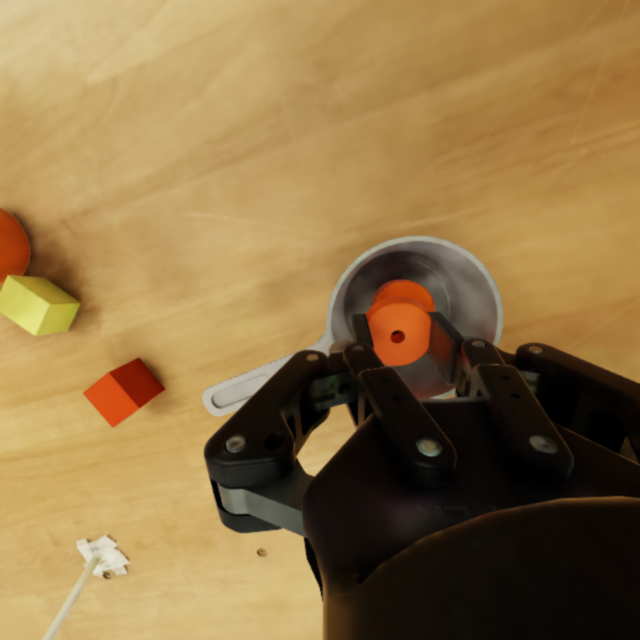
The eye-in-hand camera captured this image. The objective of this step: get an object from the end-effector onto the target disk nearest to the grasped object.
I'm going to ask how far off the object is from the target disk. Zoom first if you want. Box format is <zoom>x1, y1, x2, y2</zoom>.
<zoom>320, 250, 470, 400</zoom>
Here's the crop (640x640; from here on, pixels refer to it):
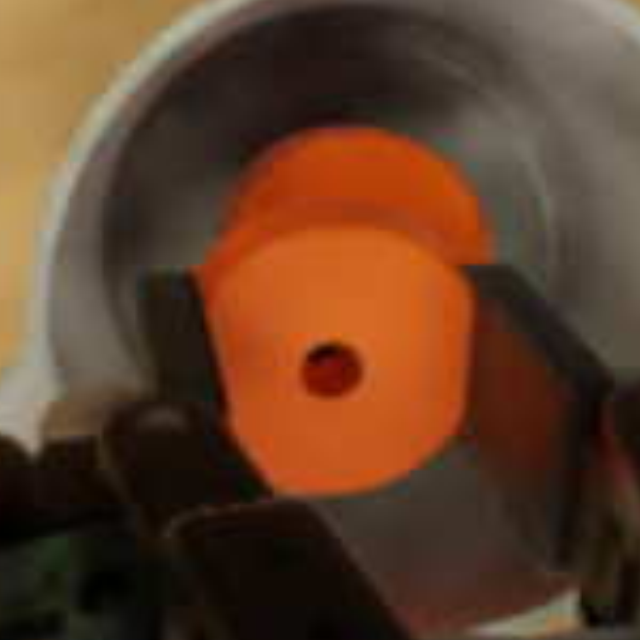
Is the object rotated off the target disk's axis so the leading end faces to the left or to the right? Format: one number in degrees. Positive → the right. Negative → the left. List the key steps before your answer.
Leading end at (317, 332)
10 mm back along its center line: (334, 368)
If it were straight, that would be at (327, 351)
The difference has a component of 8.3 px to the right
At about 8.51 px/mm, that's 8.3 / 8.51 = 1.0 mm
Its rear end leans asin(1.0 / 10) = 6° that way, so its leading end points to the left
Answer: -6
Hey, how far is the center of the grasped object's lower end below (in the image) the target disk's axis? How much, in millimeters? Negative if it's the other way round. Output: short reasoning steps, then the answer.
Leading end at (317, 332), target disk at (358, 261)
Gap along the axis ≈ 25.0 mm
Pushed straight on, it lands at (297, 291)
Its miss has a component of 32.2 px toward the bottom of the picture
Scale that way ≈ 6.81 px/mm
Offset = 32.2 / 6.81 = 4.7 mm
Answer: +4.7
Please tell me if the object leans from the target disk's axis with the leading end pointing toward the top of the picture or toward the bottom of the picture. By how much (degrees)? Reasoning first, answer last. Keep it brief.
Leading end at (317, 332)
10 mm back along its center line: (334, 368)
If it were straight, that would be at (327, 351)
The difference has a component of 16.8 px toward the bottom of the picture
At about 8.08 px/mm, that's 16.8 / 8.08 = 2.1 mm
Its rear end leans asin(2.1 / 10) = 12° that way, so its leading end points toward the top of the picture
Answer: 12° up
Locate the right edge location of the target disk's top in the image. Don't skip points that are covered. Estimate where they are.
(492, 263)
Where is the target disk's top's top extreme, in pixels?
(365, 131)
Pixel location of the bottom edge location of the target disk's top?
(351, 385)
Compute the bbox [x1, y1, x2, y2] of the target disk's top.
[230, 133, 490, 382]
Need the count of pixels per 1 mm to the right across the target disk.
7.1
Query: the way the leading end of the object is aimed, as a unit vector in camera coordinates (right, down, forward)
[0.01, -0.41, 0.91]
